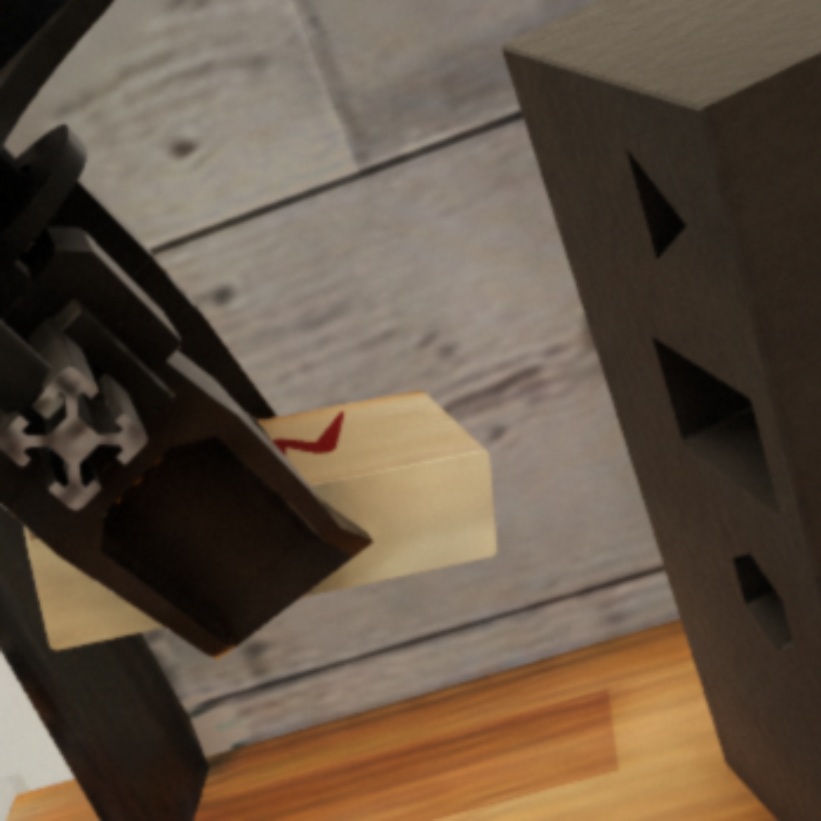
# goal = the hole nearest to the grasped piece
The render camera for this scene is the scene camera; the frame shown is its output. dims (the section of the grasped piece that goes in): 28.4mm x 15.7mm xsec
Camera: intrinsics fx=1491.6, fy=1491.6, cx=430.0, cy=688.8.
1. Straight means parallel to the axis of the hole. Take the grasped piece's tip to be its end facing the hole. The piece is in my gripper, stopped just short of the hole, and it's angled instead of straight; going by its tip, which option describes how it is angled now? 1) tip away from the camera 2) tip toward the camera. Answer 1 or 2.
1
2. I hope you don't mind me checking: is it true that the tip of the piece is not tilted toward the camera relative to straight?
Yes
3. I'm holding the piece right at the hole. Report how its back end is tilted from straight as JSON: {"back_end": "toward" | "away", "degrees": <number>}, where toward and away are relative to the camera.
{"back_end": "toward", "degrees": 8}
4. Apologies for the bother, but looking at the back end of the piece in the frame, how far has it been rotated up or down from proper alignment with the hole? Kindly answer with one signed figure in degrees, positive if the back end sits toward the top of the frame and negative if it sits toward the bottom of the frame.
+15°
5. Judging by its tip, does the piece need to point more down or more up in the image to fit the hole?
up
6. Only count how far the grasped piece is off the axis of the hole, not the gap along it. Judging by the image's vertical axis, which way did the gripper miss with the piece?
Up
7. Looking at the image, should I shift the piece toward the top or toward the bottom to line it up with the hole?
Shift it toward the bottom of the image.
